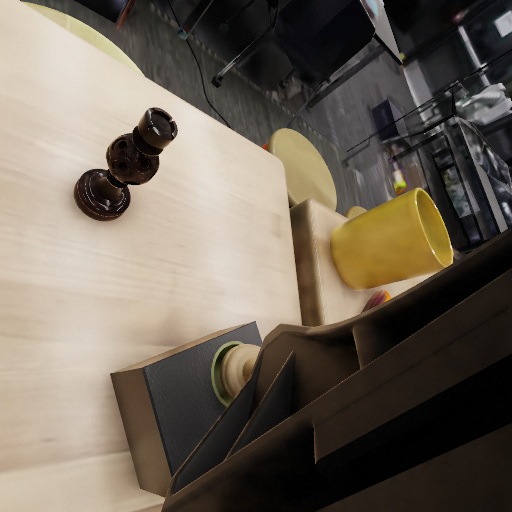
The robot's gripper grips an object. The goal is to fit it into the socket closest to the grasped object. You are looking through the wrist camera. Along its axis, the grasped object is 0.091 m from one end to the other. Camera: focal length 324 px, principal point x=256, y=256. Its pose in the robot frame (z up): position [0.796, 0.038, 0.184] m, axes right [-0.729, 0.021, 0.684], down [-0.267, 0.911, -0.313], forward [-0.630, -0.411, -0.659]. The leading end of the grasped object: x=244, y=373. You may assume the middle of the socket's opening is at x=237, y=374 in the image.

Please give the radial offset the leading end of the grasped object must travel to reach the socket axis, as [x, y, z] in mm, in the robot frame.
[1.6, 0.3, 0.0]
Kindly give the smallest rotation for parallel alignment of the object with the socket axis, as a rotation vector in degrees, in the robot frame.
[3, -16, 0]
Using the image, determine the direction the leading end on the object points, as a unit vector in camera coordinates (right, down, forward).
[-0.46, 0.32, 0.83]
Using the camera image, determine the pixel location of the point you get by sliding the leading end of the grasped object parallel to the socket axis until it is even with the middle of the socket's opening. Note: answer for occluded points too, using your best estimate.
x=239, y=373
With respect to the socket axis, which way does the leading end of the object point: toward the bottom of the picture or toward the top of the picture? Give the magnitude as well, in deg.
1° up
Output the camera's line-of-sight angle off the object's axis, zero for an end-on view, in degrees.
26
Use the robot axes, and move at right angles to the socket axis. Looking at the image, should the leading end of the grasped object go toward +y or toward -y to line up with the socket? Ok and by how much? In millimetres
0.3 mm +y
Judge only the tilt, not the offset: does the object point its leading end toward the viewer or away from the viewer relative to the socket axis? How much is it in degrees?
16° away
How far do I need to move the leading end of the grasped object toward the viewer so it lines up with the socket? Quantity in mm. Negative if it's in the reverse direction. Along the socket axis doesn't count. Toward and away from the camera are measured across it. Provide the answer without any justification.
+1.6
